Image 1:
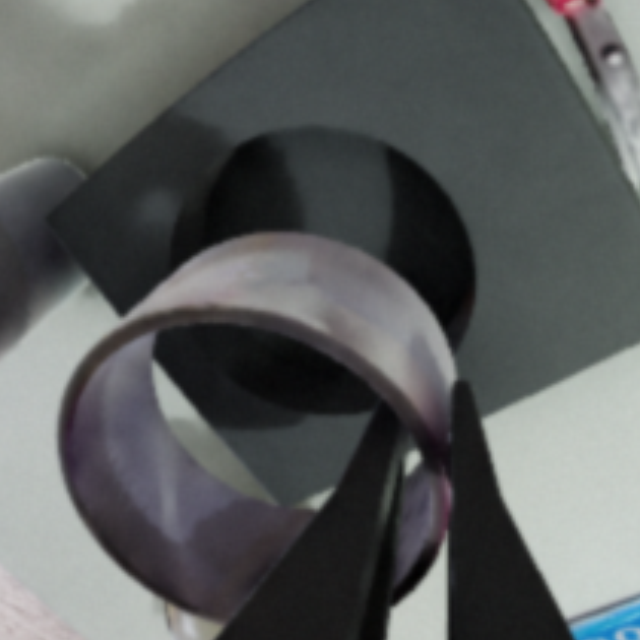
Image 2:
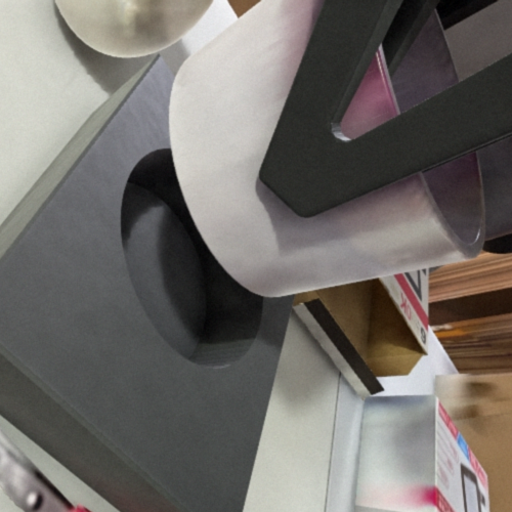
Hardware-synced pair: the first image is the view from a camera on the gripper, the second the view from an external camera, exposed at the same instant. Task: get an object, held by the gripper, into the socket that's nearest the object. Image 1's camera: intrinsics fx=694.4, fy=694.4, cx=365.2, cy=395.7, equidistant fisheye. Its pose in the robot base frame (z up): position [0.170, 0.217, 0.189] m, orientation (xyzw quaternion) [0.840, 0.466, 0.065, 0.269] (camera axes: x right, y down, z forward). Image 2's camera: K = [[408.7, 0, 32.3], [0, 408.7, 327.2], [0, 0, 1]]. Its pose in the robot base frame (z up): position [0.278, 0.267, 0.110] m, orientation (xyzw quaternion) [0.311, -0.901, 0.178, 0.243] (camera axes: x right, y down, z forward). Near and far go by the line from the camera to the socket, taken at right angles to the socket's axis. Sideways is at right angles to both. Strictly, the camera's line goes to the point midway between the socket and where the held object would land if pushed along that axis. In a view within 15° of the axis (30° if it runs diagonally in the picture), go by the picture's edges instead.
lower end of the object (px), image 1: (291, 390)
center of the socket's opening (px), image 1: (316, 282)
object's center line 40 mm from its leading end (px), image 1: (245, 489)
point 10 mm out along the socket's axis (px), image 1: (308, 297)
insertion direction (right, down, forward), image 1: [0.14, -0.51, 0.85]
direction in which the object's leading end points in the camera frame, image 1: [0.13, -0.49, 0.86]
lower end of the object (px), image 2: (249, 174)
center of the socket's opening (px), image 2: (201, 255)
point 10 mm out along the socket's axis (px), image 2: (227, 246)
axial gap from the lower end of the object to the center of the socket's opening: 22 mm
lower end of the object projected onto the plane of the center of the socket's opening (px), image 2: (189, 204)
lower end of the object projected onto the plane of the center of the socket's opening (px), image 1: (310, 348)
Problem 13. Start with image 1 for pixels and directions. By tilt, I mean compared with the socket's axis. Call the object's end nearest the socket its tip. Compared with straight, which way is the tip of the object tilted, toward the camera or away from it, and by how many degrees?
Away from the camera, 1.6°
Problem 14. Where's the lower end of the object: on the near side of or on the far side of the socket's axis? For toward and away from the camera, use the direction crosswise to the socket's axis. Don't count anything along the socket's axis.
far side
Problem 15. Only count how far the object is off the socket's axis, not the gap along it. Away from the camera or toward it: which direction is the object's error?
Away from the camera.
